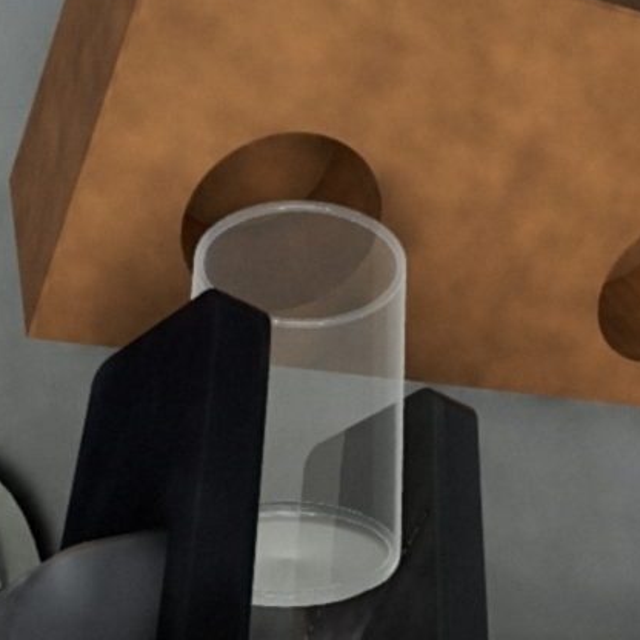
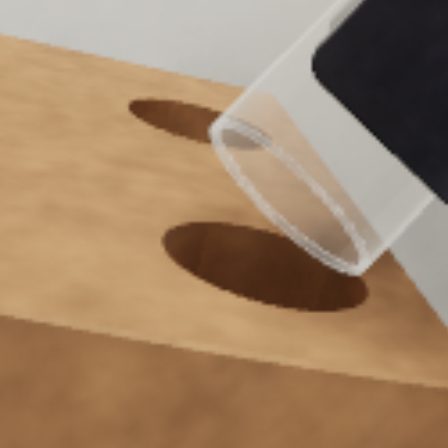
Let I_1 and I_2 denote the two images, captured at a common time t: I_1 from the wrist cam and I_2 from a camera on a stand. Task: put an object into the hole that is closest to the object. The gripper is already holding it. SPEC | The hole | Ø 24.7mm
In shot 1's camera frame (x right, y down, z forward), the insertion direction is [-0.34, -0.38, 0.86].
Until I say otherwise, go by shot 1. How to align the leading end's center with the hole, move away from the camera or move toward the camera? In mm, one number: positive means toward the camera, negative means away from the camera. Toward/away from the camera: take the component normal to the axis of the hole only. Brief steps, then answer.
Shot 1: leading end at (300, 264), hole at (283, 224)
Shot 2: leading end at (288, 198), hole at (265, 264)
Let g be the gap along the axis, d the offset away from shot 1's camera, and s the offset to the right in shot 1
s ≈ -0.3 mm
In shot 1 it looks 5.0 mm out along the axis: 0.56 g + 0.83 d = 5.0
In shot 2 it looks 7.9 mm out along the axis: 0.94 g + 0.28 d + 0.18 s = 7.9
Solving: g = 8.3 mm, d = 0.4 mm
Answer: 0.4
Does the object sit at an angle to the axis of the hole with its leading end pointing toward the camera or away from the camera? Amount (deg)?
toward, 16 deg
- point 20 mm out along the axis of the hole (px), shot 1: (329, 319)
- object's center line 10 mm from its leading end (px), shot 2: (348, 136)
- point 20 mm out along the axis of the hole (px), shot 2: (312, 100)
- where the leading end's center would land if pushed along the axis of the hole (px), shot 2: (269, 264)
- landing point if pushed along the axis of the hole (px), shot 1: (283, 227)
